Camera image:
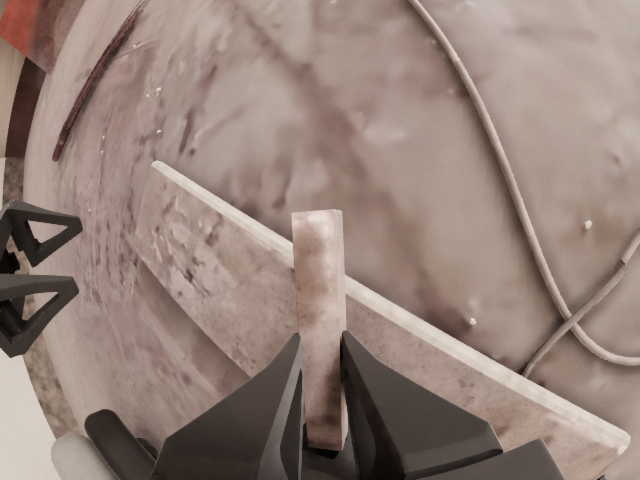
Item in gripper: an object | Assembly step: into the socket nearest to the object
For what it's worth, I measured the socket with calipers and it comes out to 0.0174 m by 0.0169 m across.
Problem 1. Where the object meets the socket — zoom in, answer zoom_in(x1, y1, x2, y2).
zoom_in(240, 330, 390, 480)
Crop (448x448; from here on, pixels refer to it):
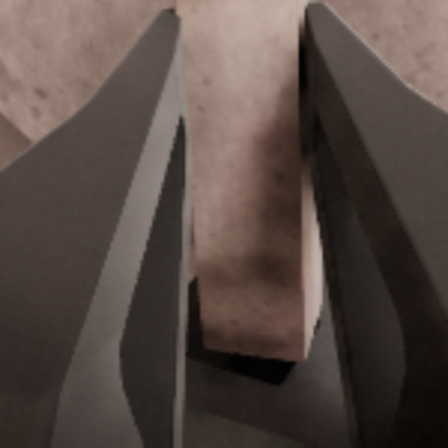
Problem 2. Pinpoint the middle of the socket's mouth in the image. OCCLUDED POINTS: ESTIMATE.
(252, 339)
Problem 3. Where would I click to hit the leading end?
(265, 326)
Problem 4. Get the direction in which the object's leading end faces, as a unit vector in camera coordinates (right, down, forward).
[0.05, 1.00, 0.06]
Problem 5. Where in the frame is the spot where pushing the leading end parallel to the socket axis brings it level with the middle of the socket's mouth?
(265, 334)
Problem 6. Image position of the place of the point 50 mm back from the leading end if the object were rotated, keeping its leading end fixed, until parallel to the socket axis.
(261, 65)
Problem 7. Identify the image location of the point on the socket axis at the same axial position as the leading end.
(252, 331)
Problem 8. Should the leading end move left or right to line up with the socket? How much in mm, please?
left, 2.1 mm
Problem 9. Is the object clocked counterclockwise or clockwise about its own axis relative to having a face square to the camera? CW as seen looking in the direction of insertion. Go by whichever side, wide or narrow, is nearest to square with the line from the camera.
clockwise
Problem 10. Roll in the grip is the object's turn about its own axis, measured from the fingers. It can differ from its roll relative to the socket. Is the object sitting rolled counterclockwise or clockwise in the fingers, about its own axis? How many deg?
clockwise, 15°
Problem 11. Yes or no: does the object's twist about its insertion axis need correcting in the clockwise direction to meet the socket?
Yes
